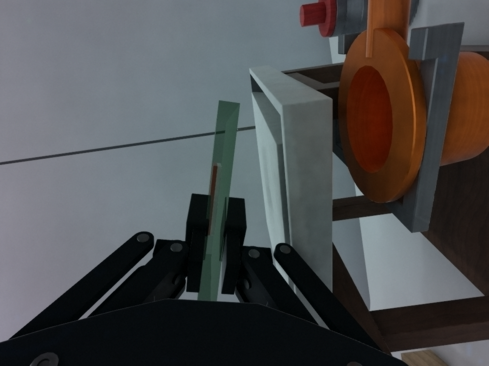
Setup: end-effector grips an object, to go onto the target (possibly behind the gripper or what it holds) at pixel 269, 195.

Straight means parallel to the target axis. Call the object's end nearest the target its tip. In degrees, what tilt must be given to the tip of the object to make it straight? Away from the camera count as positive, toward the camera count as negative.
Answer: -9°

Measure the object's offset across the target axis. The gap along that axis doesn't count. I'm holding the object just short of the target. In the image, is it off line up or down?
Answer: down

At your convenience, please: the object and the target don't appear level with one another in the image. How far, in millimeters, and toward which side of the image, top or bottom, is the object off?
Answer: Toward the bottom, 3.0 mm

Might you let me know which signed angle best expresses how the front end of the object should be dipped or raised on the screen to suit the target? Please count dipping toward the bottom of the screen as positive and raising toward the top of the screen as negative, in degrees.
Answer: -13°

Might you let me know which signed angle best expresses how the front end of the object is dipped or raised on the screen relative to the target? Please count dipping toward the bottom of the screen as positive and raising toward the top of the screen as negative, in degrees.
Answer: +13°
